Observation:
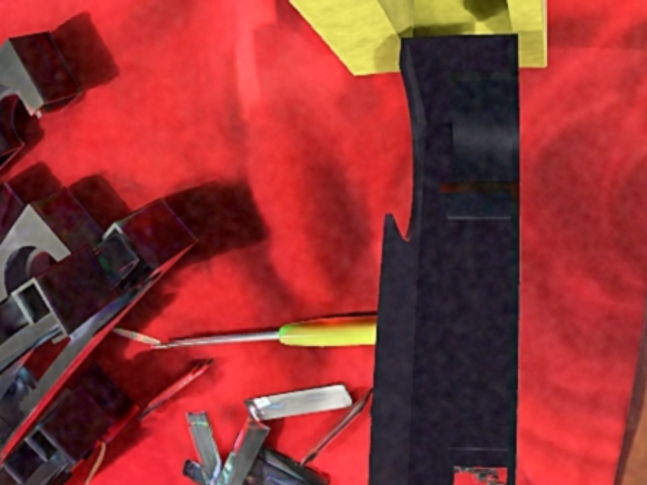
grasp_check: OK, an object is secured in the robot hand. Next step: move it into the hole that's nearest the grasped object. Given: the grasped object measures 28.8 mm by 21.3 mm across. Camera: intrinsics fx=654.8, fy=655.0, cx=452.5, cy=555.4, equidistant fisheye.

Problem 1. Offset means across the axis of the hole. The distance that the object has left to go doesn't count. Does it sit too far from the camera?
Yes.

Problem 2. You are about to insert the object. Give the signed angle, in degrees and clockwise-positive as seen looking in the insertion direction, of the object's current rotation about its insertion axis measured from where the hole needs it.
+3°

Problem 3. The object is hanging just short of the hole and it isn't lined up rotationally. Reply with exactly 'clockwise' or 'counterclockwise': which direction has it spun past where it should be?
clockwise

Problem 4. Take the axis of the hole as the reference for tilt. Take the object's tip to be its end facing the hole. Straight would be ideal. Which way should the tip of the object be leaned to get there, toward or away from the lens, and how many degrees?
Toward the lens, 18°

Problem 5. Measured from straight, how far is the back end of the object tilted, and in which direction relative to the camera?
18°, toward the camera

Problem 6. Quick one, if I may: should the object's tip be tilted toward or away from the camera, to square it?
Toward

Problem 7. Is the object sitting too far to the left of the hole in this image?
No
